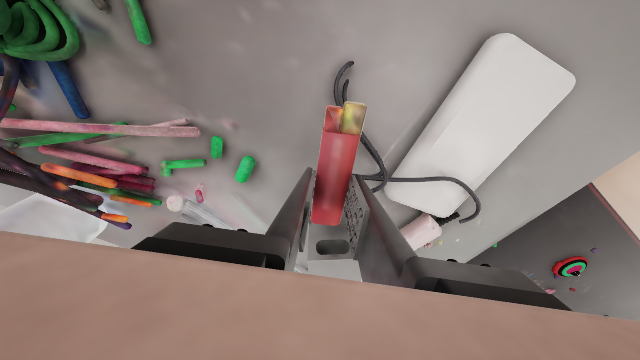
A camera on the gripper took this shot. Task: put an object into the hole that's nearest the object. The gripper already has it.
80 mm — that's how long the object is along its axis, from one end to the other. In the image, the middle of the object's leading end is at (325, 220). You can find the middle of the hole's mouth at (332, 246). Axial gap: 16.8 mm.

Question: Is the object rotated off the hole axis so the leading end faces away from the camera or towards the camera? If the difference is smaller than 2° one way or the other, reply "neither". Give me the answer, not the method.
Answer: neither

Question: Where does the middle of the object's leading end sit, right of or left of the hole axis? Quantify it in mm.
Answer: Left, 5.0 mm

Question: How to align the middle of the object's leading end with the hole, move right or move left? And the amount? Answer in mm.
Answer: Right, 5.0 mm

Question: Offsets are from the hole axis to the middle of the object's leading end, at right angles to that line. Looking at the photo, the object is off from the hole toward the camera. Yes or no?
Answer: No
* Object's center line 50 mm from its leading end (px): (337, 156)
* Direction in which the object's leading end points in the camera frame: [-0.13, 0.85, 0.51]
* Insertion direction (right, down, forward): [0.03, 0.86, 0.52]
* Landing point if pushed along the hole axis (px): (325, 237)
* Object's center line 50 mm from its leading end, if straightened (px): (323, 155)
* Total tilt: 9°
